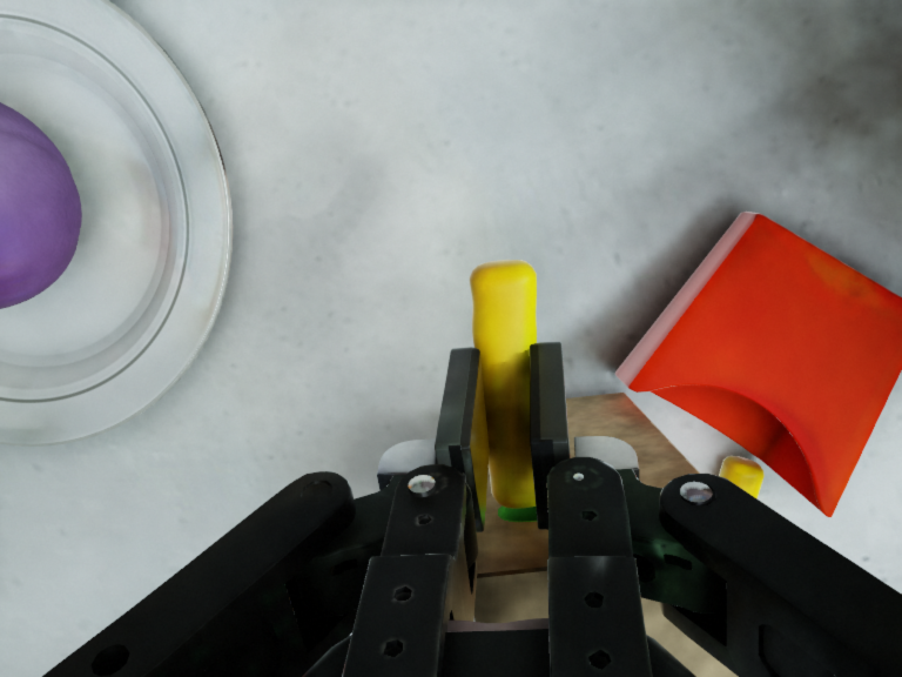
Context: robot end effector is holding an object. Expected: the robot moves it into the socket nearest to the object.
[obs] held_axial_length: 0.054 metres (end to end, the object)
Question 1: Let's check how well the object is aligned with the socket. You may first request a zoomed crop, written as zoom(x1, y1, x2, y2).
zoom(390, 330, 670, 610)
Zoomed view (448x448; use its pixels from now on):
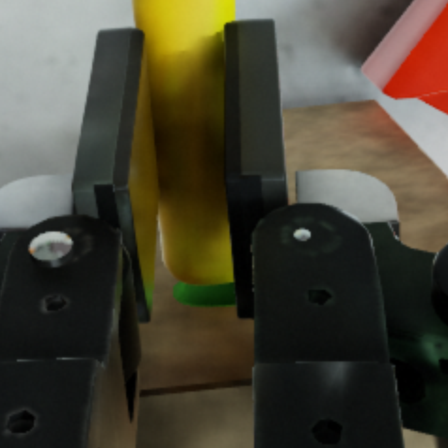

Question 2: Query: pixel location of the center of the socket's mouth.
(230, 287)

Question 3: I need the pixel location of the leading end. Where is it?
(213, 274)

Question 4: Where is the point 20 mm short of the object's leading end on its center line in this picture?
(201, 139)

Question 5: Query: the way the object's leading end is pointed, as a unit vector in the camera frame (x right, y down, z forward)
[0.10, 0.97, 0.22]

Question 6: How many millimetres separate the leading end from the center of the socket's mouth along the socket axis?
2.3 mm

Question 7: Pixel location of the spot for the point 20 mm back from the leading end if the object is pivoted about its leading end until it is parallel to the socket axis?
(200, 136)

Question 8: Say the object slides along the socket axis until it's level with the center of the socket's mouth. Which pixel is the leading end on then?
(214, 290)

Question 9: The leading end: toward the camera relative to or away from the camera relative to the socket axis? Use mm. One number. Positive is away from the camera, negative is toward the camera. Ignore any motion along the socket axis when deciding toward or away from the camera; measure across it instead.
-0.5
